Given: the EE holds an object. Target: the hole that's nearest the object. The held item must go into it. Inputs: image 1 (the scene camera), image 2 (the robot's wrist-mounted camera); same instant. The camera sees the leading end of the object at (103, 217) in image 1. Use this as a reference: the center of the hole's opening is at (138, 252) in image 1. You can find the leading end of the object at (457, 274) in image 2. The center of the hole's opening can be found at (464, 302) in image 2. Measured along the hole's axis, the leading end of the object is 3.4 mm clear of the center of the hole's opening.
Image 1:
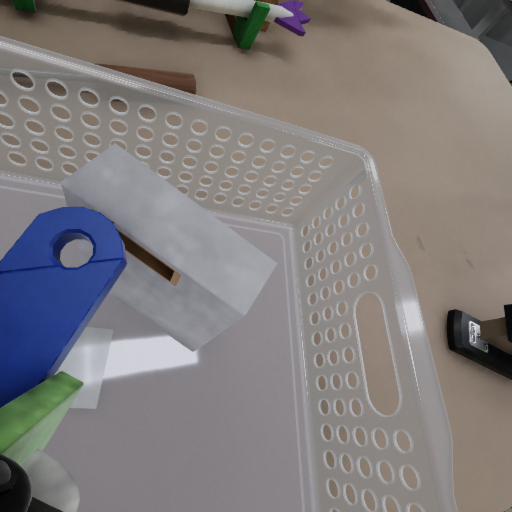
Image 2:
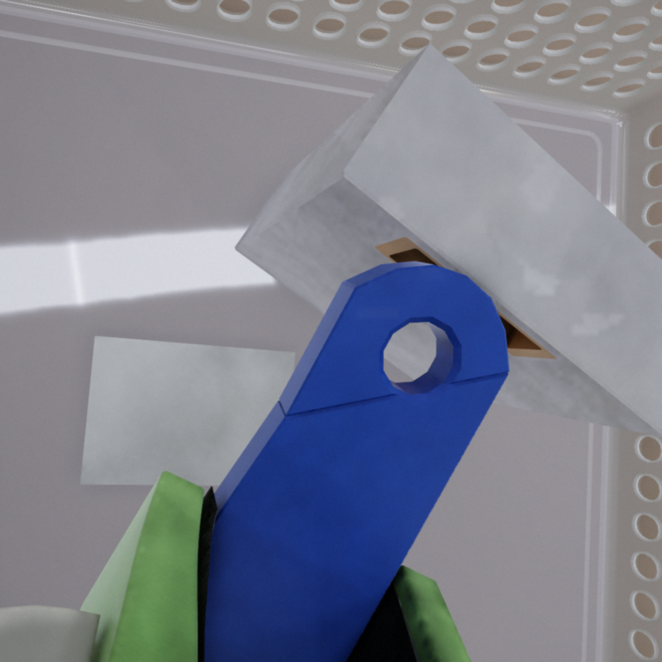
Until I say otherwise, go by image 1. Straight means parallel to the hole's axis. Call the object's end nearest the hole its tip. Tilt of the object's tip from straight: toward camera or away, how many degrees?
Toward, 10°
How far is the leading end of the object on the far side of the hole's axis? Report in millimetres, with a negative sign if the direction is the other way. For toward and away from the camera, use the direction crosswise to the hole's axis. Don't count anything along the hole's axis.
-11.4
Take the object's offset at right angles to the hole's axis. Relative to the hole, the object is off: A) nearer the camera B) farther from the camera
A
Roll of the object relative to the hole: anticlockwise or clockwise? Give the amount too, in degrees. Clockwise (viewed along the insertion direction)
Anticlockwise, 1°
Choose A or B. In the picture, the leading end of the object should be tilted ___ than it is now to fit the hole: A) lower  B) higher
A
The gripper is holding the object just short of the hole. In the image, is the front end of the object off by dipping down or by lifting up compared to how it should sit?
up
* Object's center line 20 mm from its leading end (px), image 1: (55, 277)
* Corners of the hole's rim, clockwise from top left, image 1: (104, 220), (174, 271), (170, 281), (105, 235)
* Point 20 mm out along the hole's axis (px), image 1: (93, 299)
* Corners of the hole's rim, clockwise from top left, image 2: (388, 255), (416, 248), (543, 350), (505, 348)
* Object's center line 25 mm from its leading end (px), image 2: (359, 437)
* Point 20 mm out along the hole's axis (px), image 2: (400, 408)
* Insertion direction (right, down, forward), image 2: [0.53, -0.83, 0.18]
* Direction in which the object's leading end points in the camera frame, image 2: [0.51, -0.86, -0.05]
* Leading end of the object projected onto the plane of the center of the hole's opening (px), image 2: (470, 254)
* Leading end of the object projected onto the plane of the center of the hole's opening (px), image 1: (112, 210)
